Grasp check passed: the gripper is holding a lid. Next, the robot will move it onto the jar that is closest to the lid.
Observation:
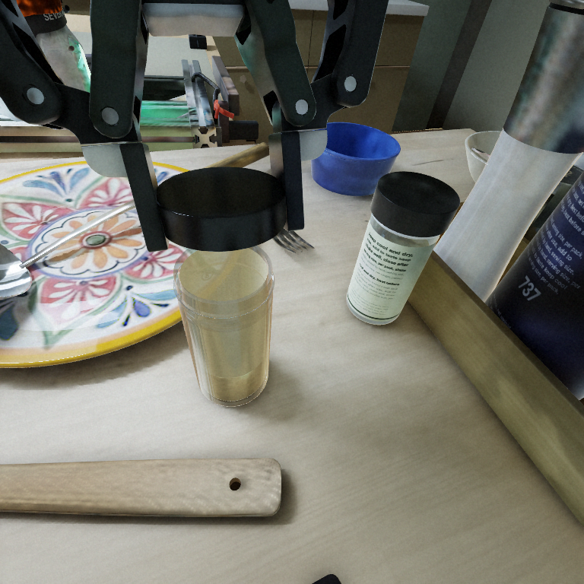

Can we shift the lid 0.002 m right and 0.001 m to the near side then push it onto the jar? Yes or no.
No. That move goes the wrong way. Swing the lid's upper end 8° to the near side, pivoting on its leading end. Shift the lid 0.002 m left and 0.001 m to the near side. Then slide it straight on.
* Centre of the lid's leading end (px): (224, 219)
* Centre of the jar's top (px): (224, 267)
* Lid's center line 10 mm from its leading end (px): (222, 195)
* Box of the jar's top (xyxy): [173, 238, 272, 304]
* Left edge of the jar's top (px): (172, 271)
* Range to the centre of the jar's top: 15.9 cm
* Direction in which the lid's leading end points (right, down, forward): [-0.03, 0.77, 0.63]
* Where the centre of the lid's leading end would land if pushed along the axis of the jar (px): (228, 266)
